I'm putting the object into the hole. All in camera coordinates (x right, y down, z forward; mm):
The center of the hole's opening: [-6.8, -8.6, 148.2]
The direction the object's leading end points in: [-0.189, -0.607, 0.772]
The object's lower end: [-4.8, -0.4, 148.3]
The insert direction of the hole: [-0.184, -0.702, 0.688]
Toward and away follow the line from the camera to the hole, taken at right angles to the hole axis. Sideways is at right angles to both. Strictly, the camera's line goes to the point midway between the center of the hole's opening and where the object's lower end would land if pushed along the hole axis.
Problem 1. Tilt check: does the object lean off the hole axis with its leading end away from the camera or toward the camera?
away

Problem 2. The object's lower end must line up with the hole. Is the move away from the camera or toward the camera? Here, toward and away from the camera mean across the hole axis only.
toward

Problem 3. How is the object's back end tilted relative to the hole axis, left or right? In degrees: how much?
right, 1.3°
